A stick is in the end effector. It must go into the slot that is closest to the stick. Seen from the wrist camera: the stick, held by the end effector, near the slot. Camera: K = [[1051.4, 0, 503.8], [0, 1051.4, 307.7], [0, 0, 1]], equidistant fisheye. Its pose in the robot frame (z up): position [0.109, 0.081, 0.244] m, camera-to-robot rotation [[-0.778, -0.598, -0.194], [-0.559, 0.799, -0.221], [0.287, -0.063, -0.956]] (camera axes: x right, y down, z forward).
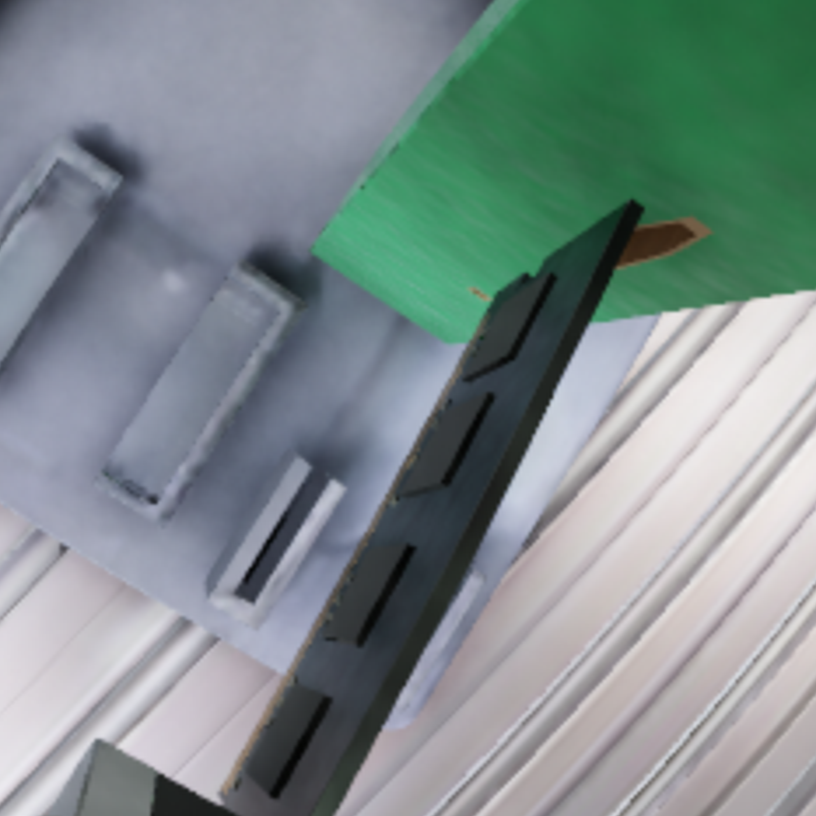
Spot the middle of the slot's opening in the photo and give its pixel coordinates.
[625, 248]
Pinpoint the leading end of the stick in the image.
[561, 254]
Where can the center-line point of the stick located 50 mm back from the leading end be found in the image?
[311, 720]
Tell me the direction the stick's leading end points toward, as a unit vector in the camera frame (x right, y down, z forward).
[0.44, -0.80, 0.42]
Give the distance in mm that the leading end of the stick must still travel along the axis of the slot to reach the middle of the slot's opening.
8.1 mm
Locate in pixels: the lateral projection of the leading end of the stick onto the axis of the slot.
[590, 308]
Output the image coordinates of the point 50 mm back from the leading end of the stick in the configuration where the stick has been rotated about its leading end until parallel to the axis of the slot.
[288, 692]
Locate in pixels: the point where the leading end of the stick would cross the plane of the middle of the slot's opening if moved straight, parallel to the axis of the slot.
[601, 189]
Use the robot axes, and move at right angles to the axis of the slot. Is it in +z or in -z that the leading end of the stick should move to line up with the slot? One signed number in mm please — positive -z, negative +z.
10.5
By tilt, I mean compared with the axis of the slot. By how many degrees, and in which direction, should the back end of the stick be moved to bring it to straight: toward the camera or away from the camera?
13°, away from the camera
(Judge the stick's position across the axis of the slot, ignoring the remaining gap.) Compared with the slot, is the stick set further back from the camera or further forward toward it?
Further forward
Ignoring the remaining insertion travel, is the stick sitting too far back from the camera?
No.
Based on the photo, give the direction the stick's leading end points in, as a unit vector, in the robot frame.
[0.06, -0.97, -0.23]
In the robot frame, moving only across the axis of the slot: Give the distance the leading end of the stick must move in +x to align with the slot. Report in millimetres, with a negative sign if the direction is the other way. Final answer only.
-8.4
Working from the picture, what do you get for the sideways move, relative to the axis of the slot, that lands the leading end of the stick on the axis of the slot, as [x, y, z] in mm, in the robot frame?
[-8.4, -0.4, -10.5]
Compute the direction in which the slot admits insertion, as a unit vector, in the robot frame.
[0.05, -1.00, 0.00]
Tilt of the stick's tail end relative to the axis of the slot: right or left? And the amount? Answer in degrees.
right, 4°
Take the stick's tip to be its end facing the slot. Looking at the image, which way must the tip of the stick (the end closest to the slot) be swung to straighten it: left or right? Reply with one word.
right
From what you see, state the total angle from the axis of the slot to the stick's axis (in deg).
13°
